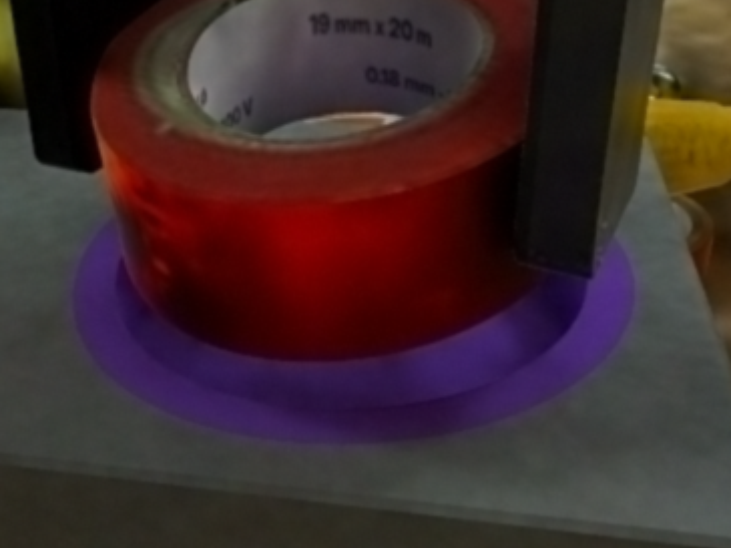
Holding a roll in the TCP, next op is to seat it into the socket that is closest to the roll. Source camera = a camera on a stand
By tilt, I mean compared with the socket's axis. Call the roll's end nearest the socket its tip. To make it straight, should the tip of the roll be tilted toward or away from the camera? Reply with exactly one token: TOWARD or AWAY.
TOWARD
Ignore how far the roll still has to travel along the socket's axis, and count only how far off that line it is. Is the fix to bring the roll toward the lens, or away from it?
Away from the lens, 4.2 mm.
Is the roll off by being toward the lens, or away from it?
Toward the lens, 4.2 mm.
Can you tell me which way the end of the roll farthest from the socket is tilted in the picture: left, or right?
Left
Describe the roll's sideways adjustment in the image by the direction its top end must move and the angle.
Right, 5°
